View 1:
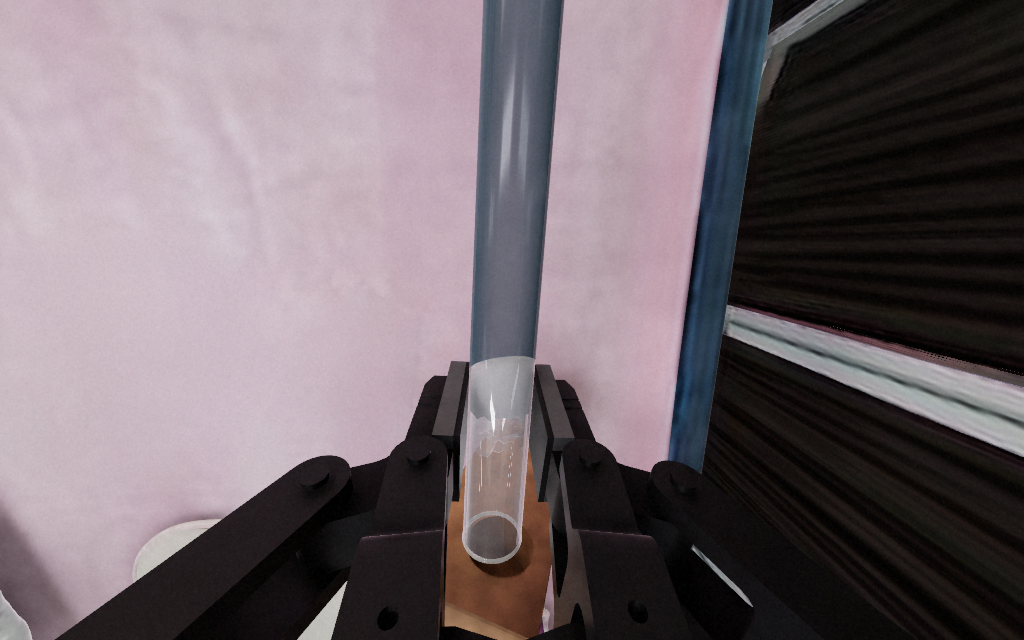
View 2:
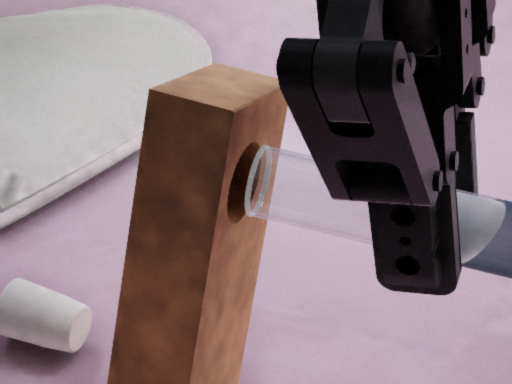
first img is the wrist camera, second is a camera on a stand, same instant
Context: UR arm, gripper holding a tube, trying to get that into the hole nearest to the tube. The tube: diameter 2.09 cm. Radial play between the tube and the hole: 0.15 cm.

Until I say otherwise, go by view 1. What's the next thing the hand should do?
Tilt the tube's rear end 5° to the right, pivoting on its leading end. Shift the tube 3.3 mm to the right. Then guide it straight in.
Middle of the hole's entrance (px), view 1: (500, 543)
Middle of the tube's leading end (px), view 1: (492, 537)
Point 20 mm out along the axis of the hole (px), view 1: (509, 495)
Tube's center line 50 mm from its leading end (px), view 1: (499, 405)
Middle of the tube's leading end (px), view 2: (255, 180)
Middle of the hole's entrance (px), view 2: (244, 183)
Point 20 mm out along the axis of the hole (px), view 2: (310, 201)
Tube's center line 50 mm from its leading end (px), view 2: (428, 220)
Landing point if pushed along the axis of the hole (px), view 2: (249, 178)
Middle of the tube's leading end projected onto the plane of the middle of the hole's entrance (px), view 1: (491, 542)
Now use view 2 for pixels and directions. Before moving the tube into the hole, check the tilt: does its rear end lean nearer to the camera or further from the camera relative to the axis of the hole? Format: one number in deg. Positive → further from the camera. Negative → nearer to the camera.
+5
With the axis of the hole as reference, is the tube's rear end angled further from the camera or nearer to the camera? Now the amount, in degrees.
Further, 5°
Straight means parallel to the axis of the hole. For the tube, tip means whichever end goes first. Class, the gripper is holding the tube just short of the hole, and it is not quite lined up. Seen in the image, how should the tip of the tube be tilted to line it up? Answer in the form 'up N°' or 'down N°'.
up 2°
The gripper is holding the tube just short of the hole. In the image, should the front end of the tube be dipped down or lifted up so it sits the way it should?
up
